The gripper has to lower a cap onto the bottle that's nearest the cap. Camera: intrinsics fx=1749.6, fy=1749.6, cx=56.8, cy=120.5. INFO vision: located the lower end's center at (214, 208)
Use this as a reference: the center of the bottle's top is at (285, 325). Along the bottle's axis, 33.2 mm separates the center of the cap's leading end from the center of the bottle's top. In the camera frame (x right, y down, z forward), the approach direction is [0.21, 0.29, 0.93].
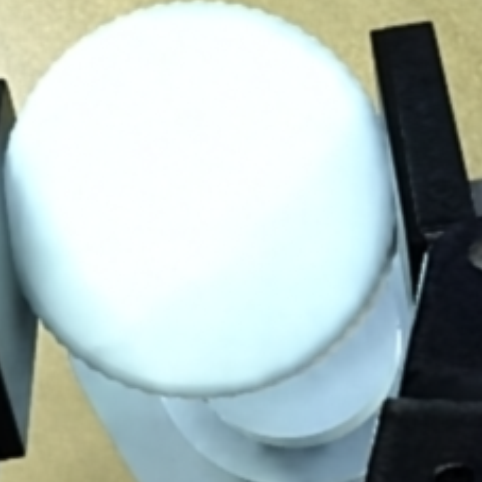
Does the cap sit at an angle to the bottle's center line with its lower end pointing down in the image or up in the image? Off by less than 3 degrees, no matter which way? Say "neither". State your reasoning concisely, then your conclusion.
Lower end at (214, 208)
20 mm back along its center line: (192, 197)
If it were straight, that would be at (189, 160)
The difference has a component of 36.0 px down in the image
At about 9.7 px/mm, that's 36.0 / 9.7 = 3.7 mm
Its upper end leans asin(3.7 / 20) = 11° that way, so its lower end points up in the image
Final answer: up
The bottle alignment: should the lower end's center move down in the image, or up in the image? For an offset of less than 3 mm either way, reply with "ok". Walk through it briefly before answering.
Lower end at (214, 208), bottle at (285, 325)
Gap along the axis ≈ 33.2 mm
Pushed straight on, it lands at (248, 270)
Its miss has a component of 57.1 px up in the image
Scale that way ≈ 7.74 px/mm
Offset = 57.1 / 7.74 = 7.4 mm
Final answer: down
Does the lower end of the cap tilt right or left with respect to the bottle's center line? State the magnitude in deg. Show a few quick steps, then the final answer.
Lower end at (214, 208)
20 mm back along its center line: (192, 197)
If it were straight, that would be at (189, 160)
The difference has a component of 2.2 px right
At about 9.98 px/mm, that's 2.2 / 9.98 = 0.2 mm
Its upper end leans asin(0.2 / 20) = 1° that way, so its lower end points left
Final answer: 1 degree left
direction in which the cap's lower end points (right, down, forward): [0.20, 0.10, 0.97]
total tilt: 11 degrees
